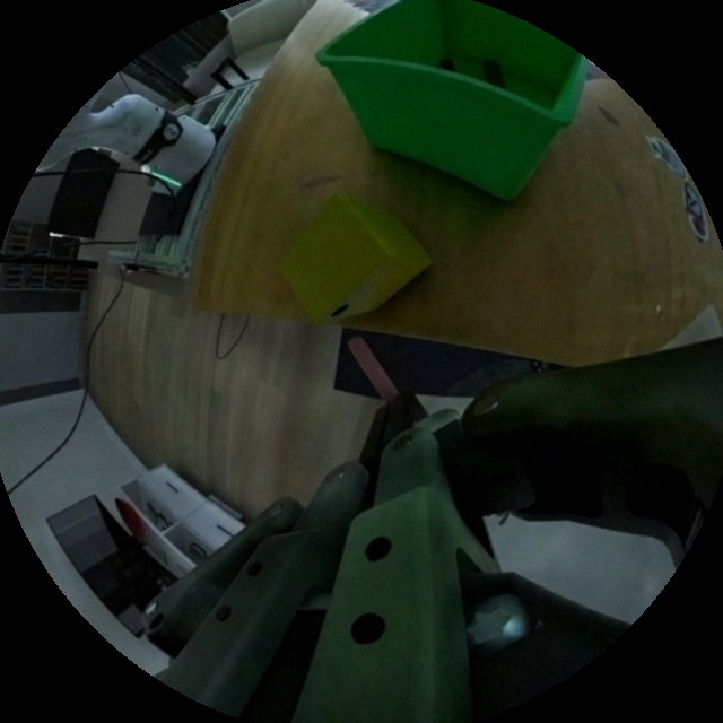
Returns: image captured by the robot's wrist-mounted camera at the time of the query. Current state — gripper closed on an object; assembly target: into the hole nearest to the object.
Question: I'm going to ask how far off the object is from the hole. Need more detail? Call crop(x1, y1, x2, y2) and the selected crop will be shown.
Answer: crop(270, 280, 420, 430)
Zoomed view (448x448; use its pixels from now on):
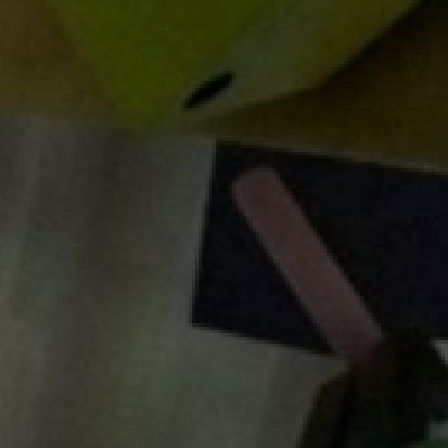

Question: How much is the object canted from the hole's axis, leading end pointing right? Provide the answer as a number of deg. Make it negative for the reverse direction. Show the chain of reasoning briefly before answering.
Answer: Leading end at (247, 174)
20 mm back along its center line: (336, 308)
If it were straight, that would be at (336, 308)
The difference has a component of 1.0 px left
At about 8.11 px/mm, that's 1.0 / 8.11 = 0.1 mm
Its back end leans asin(0.1 / 20) = 0° that way
Final answer: 0
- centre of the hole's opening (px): (209, 90)
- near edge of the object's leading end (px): (244, 171)
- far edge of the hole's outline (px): (213, 96)
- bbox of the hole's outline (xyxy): [185, 73, 233, 107]
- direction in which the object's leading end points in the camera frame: [-0.55, -0.83, 0.07]

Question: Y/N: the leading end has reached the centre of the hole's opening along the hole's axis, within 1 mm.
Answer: no
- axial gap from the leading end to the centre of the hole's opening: 11.6 mm
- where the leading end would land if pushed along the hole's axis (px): (196, 99)
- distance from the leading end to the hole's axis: 2.0 mm
